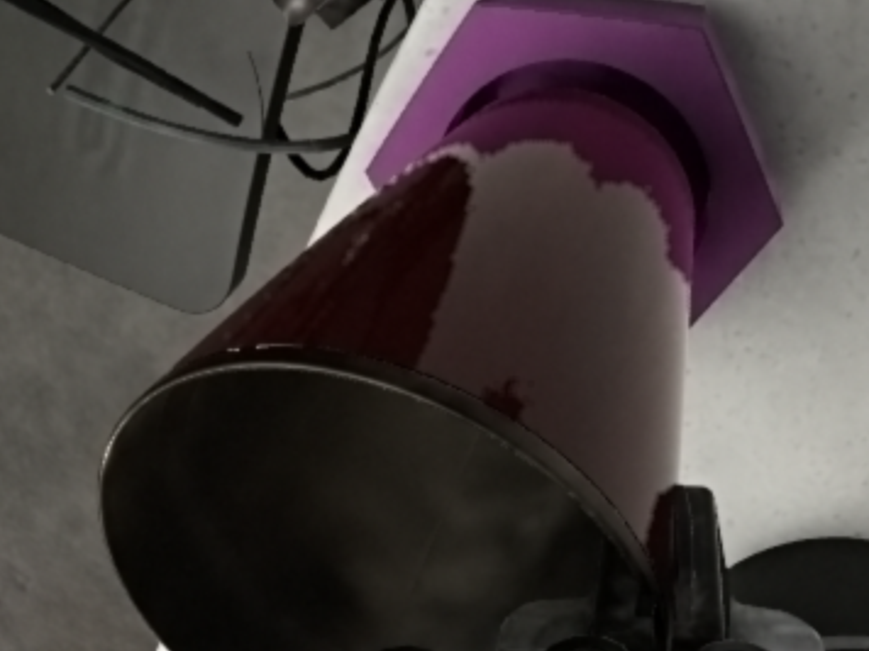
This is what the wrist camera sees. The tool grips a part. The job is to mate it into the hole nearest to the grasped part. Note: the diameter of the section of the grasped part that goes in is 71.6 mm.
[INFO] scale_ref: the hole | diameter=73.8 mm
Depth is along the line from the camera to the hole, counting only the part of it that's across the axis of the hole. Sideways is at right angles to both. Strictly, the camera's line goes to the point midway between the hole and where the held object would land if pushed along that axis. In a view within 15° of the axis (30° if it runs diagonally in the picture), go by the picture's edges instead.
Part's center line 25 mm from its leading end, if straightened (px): (547, 251)
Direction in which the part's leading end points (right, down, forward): [0.15, -0.54, 0.83]
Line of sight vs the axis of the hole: 22.4°
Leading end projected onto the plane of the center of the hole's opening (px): (564, 206)
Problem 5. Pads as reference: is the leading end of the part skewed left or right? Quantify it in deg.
6.2° right
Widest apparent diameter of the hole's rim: 278 px
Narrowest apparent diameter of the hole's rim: 256 px
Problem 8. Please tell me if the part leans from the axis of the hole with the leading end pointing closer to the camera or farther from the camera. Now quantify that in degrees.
3.2° closer
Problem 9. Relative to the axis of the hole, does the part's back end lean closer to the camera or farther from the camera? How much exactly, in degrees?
3.2° farther
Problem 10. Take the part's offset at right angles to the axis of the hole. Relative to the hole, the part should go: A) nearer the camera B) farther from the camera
A
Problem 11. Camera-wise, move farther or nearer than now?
Nearer
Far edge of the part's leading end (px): (523, 316)
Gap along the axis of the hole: 0.0041 m
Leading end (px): (562, 212)
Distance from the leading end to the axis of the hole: 0.0034 m
